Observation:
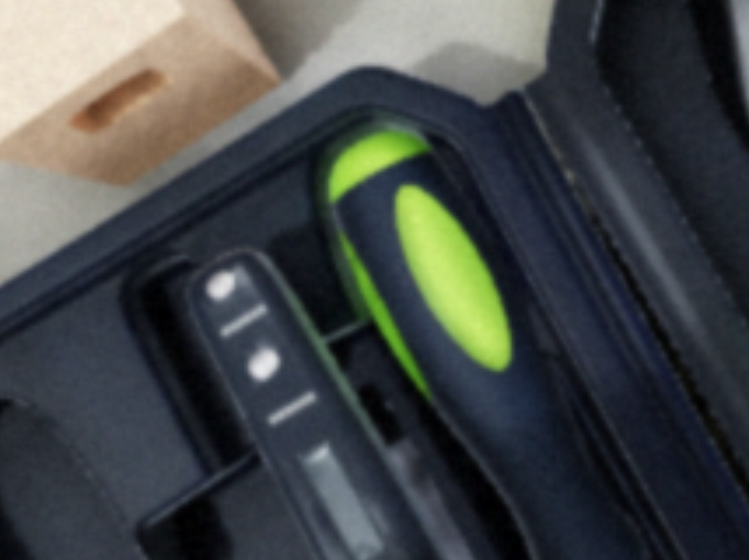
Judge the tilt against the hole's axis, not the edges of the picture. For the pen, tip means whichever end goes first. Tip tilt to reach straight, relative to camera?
8° toward the camera.

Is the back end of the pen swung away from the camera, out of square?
No

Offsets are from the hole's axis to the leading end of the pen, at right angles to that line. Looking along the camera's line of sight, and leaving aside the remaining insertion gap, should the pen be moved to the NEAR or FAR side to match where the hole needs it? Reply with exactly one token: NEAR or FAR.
FAR

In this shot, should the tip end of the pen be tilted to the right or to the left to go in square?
It should be tilted to the left.

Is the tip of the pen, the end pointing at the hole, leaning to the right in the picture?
Yes

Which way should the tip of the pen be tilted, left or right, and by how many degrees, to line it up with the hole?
Left, 2 degrees
